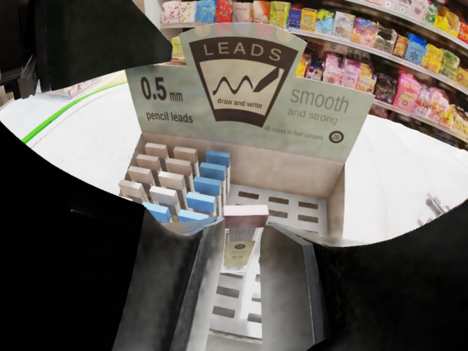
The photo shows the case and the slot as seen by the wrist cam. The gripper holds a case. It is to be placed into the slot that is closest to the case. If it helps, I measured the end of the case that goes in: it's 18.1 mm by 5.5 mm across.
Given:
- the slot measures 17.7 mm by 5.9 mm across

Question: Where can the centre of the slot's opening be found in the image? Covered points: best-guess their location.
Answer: (230, 272)
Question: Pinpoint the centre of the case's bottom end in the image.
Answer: (233, 269)
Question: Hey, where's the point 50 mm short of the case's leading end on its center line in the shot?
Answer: (240, 236)
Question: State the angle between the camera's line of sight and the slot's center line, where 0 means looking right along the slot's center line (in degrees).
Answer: 19°
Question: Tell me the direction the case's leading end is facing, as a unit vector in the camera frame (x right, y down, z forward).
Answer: [-0.07, 0.67, 0.74]
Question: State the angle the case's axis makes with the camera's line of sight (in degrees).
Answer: 19°
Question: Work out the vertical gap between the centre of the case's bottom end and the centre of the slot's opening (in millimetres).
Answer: 3.6 mm
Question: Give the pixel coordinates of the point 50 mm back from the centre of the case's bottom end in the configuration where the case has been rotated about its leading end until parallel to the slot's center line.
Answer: (235, 234)
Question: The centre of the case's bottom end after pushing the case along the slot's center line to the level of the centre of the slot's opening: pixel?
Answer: (233, 270)
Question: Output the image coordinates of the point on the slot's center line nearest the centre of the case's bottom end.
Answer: (230, 271)
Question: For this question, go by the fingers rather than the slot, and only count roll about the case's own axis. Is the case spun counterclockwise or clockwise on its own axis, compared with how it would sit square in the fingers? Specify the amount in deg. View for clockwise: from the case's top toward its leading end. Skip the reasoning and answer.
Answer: Counterclockwise, 9°
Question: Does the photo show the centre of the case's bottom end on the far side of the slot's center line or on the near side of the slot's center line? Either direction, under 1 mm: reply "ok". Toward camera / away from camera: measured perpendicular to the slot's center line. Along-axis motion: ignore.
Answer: Far side
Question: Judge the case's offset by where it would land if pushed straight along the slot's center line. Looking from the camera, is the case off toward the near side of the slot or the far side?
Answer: Far side
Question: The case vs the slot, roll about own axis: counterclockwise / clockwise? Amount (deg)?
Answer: Counterclockwise, 16°
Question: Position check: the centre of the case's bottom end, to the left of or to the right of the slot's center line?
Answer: Right
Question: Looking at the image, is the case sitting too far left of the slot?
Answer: No
